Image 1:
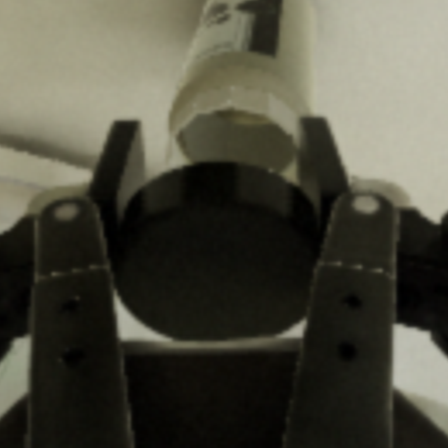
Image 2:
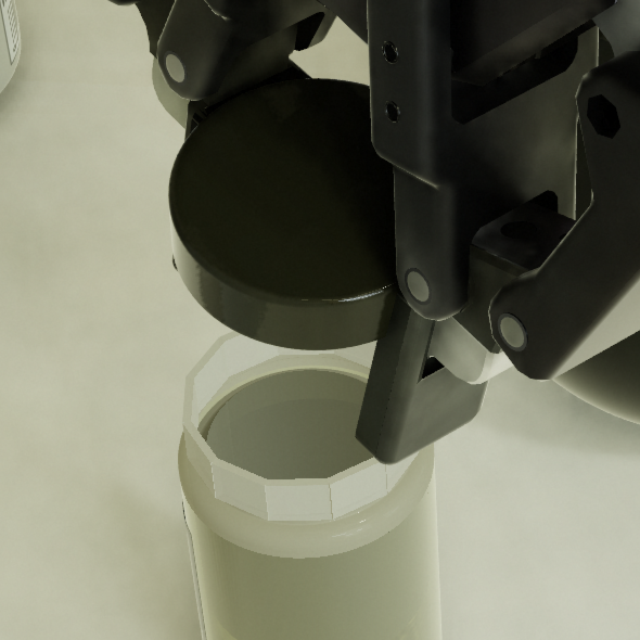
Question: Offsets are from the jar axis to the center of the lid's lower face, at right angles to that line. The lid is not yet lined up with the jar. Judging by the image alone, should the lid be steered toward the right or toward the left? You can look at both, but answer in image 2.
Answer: Toward the left
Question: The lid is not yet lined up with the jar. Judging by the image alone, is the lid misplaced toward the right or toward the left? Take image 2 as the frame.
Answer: Toward the right
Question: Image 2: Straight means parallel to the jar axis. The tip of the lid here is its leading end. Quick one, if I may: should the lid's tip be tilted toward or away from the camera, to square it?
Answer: Toward
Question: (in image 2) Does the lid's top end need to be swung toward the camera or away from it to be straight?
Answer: The top end needs to be swung away from the camera.
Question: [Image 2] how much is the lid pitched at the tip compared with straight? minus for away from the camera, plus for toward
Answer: -7°
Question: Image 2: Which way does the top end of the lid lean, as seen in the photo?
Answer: Right
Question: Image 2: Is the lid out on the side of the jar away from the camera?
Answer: Yes
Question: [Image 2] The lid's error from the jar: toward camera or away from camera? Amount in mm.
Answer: Away from camera, 3 mm.
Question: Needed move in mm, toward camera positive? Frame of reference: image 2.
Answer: 3 mm
